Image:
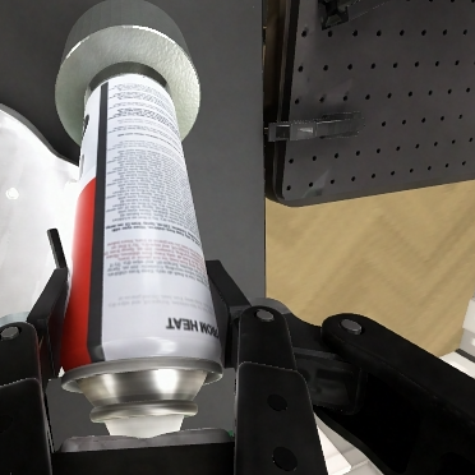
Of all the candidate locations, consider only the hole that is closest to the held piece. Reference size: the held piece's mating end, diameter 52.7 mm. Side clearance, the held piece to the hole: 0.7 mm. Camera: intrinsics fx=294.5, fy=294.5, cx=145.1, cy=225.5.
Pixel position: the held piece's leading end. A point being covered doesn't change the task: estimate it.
(130, 115)
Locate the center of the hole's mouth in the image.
(129, 108)
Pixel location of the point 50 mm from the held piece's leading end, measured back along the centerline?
(132, 176)
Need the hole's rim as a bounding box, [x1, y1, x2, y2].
[84, 61, 173, 145]
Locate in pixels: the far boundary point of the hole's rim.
(131, 145)
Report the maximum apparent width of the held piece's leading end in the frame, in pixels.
88 px
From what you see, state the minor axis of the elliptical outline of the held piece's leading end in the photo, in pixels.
77 px
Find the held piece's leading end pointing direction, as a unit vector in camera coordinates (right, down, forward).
[-0.06, -0.82, 0.58]
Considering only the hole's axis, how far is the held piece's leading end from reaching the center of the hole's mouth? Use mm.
8.0 mm
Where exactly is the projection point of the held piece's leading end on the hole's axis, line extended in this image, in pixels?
(129, 115)
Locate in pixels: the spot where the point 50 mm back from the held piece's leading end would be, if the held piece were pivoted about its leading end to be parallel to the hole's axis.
(133, 172)
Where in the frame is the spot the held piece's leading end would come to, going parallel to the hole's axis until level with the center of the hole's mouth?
(129, 108)
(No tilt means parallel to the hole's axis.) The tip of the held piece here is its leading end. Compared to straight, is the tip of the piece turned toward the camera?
Yes
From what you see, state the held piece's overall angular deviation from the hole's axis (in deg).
3°
